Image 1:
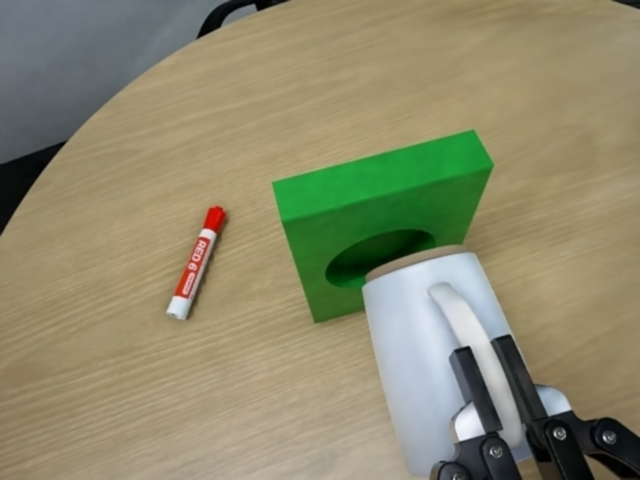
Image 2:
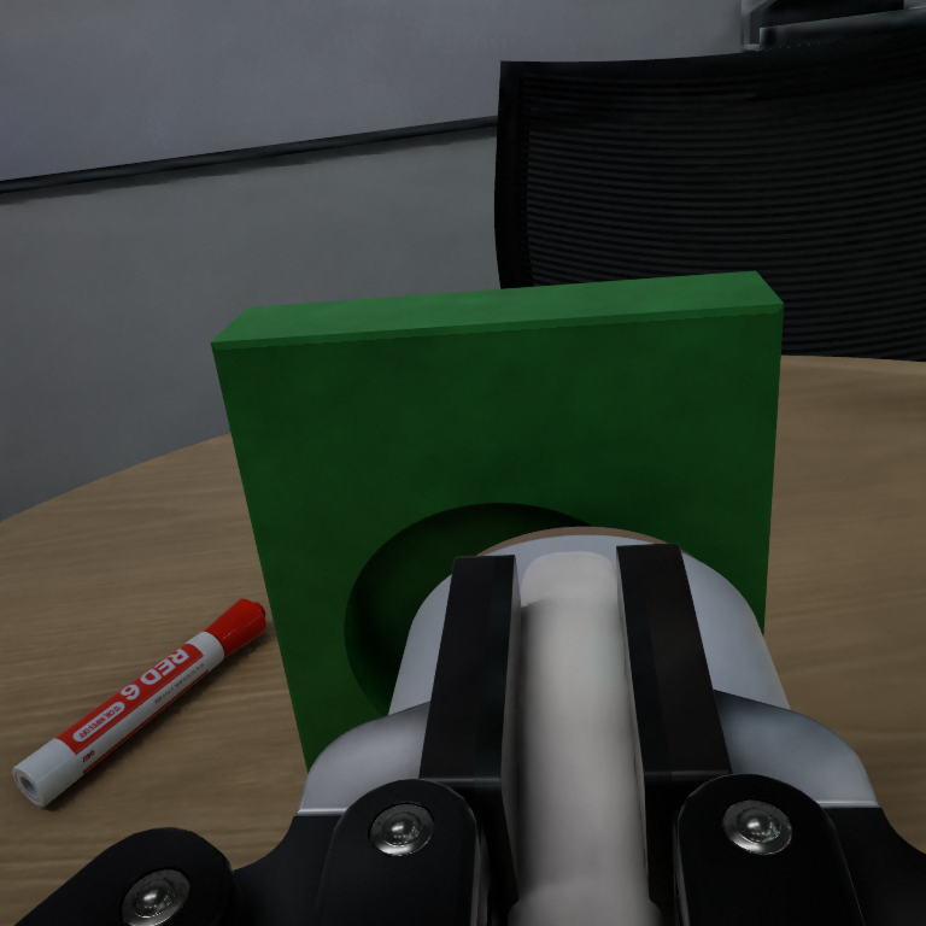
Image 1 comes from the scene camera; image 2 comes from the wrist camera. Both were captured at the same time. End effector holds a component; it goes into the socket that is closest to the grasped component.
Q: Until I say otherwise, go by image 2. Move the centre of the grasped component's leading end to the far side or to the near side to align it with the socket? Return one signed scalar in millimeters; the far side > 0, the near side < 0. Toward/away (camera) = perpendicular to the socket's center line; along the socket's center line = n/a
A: 15

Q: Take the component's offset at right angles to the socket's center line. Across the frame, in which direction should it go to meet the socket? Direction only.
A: left

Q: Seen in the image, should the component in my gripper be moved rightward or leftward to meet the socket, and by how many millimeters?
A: Leftward, 19 mm

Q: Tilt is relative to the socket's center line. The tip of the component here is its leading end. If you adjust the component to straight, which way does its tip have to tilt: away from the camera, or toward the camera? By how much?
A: Away from the camera, 14 degrees

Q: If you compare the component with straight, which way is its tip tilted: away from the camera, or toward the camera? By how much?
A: Toward the camera, 14 degrees

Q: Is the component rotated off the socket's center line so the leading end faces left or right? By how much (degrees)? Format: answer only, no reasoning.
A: Left, 1°

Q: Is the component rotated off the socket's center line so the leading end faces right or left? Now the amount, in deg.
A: Left, 1°
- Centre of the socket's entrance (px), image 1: [380, 261]
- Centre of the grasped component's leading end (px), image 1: [414, 262]
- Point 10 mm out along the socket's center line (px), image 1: [384, 273]
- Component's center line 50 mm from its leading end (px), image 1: [437, 333]
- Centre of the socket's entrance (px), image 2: [503, 645]
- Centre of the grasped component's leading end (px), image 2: [579, 632]
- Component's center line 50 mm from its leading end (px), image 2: [591, 837]
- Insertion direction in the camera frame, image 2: [0.08, -0.44, 0.90]
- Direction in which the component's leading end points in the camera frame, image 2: [0.05, -0.65, 0.76]
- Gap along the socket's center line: 13 mm
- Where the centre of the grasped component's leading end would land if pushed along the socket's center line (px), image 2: [577, 599]
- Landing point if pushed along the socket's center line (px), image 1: [407, 246]
